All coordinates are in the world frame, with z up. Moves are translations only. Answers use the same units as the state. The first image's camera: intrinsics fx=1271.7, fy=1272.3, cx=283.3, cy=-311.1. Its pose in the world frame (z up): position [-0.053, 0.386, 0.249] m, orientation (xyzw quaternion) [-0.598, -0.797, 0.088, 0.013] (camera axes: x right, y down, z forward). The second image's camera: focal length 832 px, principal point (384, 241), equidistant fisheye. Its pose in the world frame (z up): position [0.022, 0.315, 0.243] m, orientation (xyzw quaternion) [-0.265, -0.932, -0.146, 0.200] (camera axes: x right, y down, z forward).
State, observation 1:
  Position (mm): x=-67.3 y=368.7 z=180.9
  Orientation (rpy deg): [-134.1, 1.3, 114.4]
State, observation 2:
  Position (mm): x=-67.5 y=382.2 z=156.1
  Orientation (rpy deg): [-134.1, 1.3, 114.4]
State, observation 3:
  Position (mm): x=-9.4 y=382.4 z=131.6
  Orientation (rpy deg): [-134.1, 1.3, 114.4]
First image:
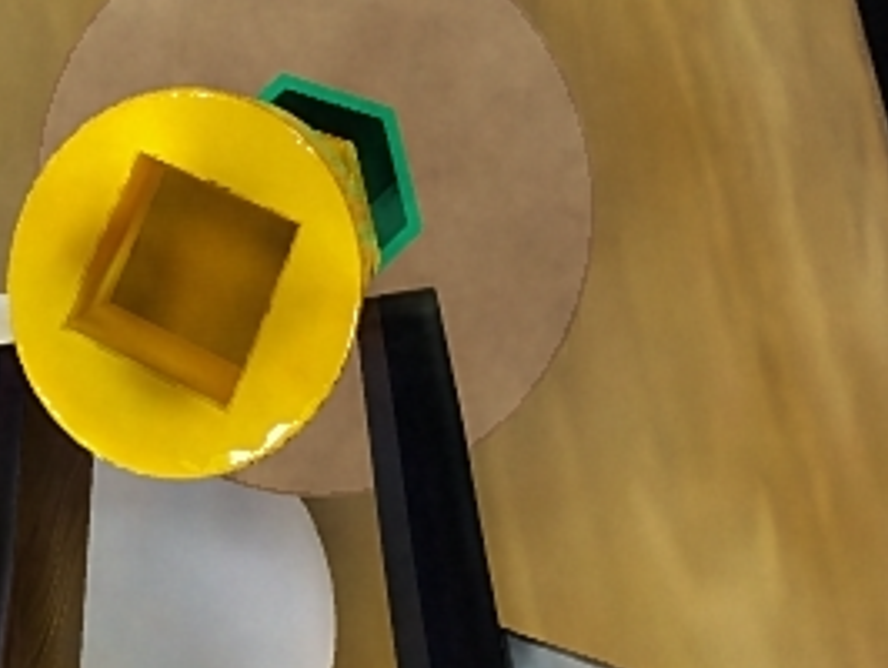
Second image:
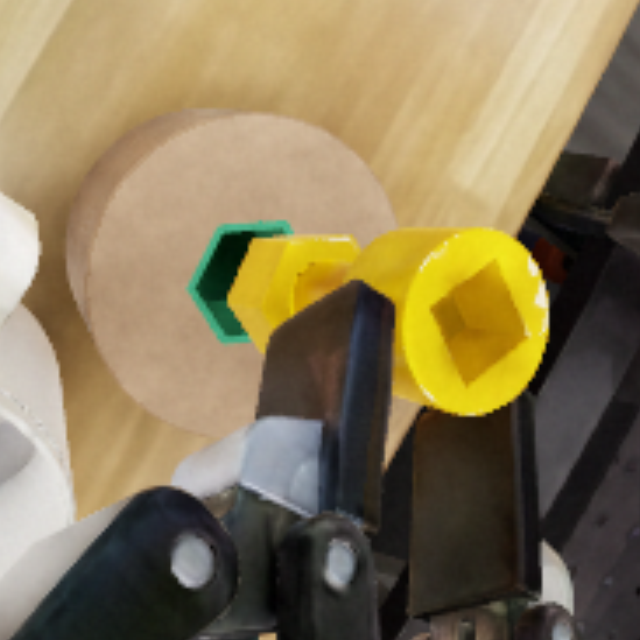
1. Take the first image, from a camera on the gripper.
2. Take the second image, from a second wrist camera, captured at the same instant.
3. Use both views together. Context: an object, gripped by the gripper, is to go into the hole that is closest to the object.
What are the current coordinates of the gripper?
x=-9.4 y=382.4 z=131.6
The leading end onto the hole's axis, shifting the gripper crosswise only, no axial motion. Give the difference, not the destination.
x=0.9 y=3.4 z=0.0
